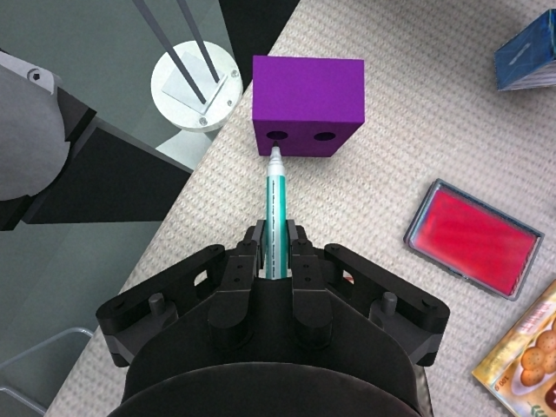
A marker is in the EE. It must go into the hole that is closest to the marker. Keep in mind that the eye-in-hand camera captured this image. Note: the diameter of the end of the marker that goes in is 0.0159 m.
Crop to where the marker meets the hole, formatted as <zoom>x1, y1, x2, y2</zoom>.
<zoom>230, 130, 330, 230</zoom>
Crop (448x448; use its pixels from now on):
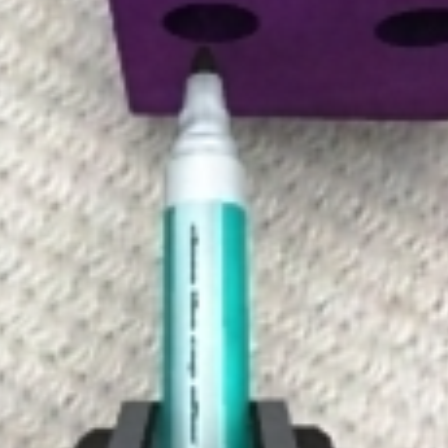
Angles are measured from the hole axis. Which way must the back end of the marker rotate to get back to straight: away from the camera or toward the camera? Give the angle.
Away from the camera, 11°
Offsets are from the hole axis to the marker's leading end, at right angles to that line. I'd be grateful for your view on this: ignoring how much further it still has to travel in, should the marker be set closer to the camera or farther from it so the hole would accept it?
closer
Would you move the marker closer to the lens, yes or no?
Yes
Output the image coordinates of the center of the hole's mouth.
(210, 23)
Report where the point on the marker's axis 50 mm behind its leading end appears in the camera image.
(205, 285)
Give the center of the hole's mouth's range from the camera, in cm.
18.6 cm
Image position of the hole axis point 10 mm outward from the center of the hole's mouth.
(210, 74)
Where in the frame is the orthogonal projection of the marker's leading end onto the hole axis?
(210, 32)
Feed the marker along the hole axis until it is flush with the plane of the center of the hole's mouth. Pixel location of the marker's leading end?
(204, 39)
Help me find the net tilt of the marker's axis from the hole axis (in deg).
11°
